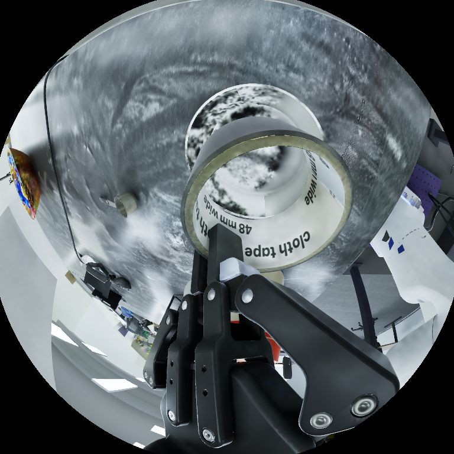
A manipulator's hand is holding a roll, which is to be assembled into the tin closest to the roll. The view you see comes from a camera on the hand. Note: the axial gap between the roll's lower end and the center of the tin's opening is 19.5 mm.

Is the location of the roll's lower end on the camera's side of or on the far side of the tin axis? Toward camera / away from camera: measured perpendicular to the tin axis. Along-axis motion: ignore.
Far side

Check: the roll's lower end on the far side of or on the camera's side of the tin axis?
Far side

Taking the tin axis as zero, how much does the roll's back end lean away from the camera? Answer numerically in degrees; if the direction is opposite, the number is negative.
3

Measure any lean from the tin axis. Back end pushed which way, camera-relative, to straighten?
Toward the camera.

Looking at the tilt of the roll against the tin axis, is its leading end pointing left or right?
Left
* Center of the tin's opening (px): (254, 156)
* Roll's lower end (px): (257, 178)
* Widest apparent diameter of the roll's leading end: 120 px
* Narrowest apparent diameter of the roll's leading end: 107 px
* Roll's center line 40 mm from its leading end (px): (270, 213)
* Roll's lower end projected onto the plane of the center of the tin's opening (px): (259, 170)
